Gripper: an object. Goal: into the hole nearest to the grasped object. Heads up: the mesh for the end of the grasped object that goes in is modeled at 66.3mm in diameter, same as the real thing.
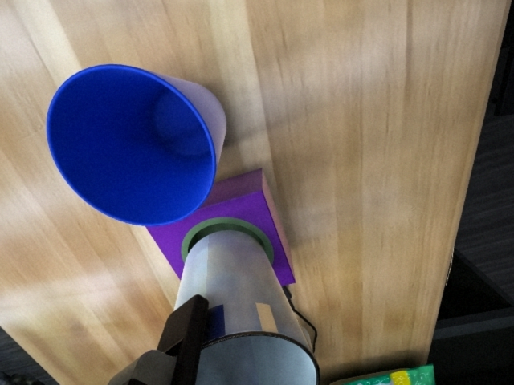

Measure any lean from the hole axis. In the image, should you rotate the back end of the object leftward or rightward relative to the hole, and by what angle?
Leftward, 10°
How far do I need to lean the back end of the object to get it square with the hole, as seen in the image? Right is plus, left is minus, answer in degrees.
-10°
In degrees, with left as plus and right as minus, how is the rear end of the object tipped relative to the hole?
-10°
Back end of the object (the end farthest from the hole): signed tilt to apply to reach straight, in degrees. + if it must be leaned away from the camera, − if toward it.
12°
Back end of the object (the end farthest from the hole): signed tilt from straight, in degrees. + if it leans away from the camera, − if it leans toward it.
-12°
